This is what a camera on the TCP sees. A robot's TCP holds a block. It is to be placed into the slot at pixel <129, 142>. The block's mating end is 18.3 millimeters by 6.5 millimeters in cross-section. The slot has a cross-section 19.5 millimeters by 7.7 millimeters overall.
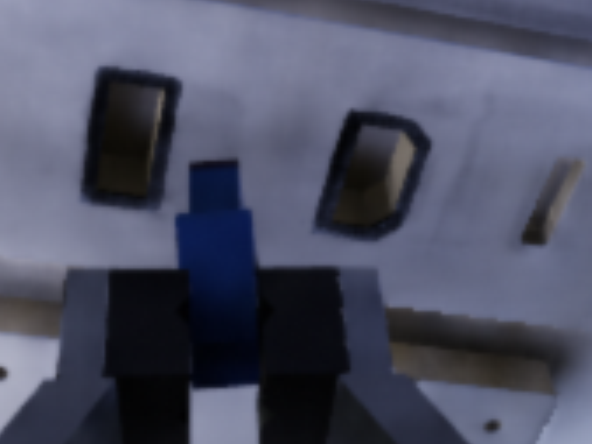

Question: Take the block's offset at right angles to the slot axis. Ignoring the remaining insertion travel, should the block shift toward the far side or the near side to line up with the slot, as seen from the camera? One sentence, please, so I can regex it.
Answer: It should shift toward the near side.

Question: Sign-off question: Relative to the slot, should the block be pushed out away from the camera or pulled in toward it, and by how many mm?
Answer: In toward the camera, 1 mm

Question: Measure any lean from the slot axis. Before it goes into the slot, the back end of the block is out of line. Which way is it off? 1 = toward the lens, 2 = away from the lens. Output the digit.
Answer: 2

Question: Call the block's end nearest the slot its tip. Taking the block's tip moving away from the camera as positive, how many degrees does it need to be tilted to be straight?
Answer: 9°

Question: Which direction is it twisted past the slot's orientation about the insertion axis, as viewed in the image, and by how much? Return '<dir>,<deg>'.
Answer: counterclockwise,16

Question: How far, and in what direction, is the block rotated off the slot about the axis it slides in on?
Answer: 16 degrees counterclockwise

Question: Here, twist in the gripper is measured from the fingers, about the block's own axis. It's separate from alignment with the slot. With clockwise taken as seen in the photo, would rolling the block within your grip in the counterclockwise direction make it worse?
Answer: Yes

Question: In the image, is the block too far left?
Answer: No

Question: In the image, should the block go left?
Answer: Yes

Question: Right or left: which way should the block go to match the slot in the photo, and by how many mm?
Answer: Left, 13 mm
